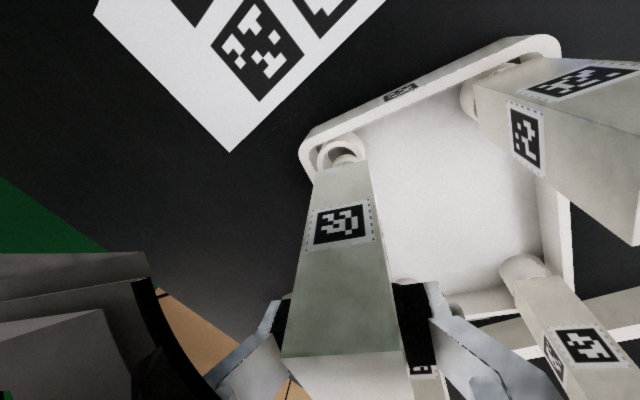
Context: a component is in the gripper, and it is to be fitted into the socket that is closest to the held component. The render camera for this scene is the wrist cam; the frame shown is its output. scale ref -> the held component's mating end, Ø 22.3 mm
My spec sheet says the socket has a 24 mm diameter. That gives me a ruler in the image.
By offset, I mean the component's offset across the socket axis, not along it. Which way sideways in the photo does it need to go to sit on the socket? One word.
left
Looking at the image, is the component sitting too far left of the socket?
No
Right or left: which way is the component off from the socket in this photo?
It's off to the right.
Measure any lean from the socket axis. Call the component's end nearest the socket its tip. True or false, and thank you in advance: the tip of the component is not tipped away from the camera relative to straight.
True
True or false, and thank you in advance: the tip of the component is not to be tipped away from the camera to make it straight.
False
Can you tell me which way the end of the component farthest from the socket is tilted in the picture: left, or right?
Right
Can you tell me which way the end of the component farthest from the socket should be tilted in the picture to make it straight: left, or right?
Left
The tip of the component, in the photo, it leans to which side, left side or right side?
left
